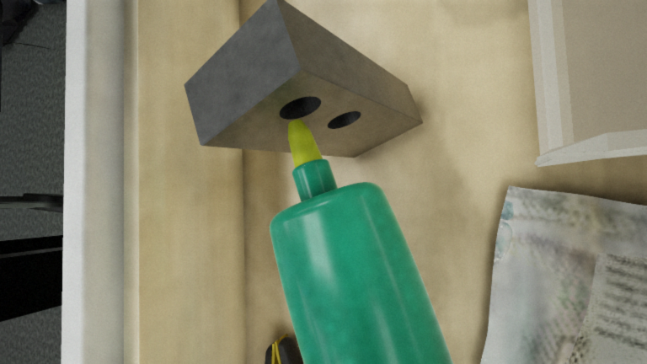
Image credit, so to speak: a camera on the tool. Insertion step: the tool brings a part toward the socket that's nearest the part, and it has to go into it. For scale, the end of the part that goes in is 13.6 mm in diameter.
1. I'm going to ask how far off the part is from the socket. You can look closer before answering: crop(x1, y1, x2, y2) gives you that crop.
crop(170, 40, 400, 270)
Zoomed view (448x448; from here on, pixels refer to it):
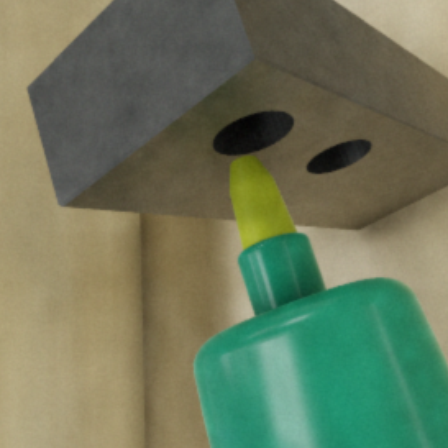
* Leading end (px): [243, 160]
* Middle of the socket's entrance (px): [253, 134]
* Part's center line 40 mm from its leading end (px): [313, 369]
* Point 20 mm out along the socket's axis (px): [289, 238]
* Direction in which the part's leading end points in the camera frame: [-0.32, -0.94, 0.14]
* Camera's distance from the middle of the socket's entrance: 11.1 cm
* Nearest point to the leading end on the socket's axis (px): [257, 144]
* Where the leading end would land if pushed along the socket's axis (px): [240, 151]
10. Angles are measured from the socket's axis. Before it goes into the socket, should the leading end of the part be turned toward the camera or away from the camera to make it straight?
away
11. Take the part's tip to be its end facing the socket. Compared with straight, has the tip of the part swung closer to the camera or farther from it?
closer
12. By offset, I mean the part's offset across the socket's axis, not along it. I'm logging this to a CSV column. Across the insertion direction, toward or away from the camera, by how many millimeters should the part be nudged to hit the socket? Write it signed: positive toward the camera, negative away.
5
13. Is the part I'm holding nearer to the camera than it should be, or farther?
It's farther than it should be.
